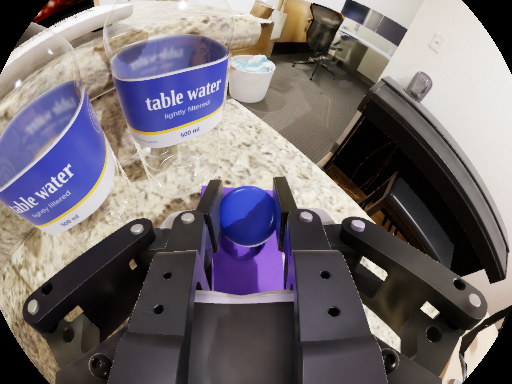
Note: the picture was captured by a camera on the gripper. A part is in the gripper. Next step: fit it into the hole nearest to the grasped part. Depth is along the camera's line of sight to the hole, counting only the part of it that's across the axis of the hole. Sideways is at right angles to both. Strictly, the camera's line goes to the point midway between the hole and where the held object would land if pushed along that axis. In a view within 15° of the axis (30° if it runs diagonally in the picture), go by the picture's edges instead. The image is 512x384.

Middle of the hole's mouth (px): (242, 235)
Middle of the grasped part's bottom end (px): (249, 219)
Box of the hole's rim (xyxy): [217, 212, 266, 259]
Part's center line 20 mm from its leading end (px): (247, 213)
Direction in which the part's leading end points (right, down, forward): [0.01, 0.30, 0.96]
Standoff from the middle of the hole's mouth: 20.9 mm
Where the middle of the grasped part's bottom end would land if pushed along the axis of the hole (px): (244, 231)
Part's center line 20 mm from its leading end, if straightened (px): (255, 204)
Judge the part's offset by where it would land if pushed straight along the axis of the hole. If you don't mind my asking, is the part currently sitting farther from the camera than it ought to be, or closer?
farther
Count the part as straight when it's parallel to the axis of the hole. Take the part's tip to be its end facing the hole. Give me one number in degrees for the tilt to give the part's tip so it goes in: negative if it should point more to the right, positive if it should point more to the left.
+6°
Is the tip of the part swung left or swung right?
It's swung right.
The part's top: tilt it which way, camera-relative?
Away from the camera.
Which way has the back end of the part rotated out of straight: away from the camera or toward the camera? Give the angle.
Toward the camera, 16°
